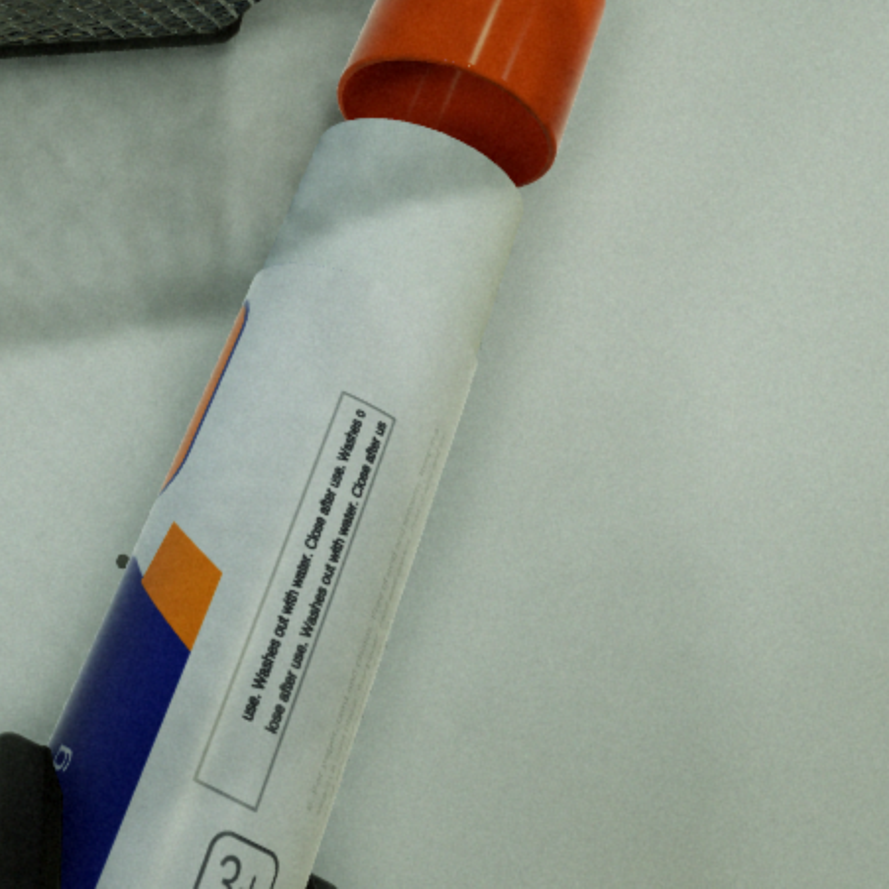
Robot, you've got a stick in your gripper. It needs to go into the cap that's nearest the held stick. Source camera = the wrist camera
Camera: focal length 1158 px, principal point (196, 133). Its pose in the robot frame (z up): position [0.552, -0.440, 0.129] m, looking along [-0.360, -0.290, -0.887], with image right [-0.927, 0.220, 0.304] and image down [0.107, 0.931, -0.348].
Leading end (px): (416, 183)
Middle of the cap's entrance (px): (441, 127)
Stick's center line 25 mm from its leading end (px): (343, 374)
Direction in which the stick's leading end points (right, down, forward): [0.40, -0.80, 0.45]
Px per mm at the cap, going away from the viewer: 4.3
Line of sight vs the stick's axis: 61 degrees
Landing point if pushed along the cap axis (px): (441, 119)
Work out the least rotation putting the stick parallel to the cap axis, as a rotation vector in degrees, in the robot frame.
[0, 0, 0]
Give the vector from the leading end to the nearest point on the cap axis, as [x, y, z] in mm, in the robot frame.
[-0.7, 0.5, -1.5]
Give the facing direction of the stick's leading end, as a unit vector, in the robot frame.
[-0.62, -0.78, 0.00]
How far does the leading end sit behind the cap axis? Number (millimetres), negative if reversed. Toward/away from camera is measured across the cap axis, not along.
-1.7
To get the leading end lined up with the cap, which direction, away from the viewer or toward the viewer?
Away
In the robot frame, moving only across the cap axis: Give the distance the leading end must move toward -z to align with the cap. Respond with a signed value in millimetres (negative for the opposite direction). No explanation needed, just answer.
+1.5
